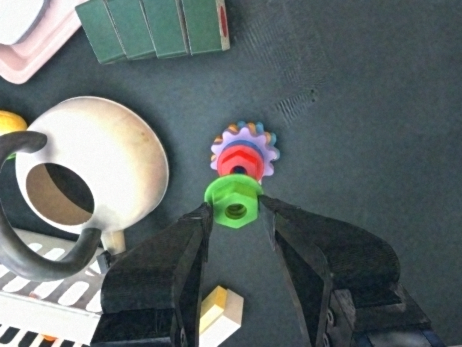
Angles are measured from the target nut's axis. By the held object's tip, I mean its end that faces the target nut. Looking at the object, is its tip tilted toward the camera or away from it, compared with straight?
toward
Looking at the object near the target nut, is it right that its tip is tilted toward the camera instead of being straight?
Yes
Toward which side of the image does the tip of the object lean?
Left
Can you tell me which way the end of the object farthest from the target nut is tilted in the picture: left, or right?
Right
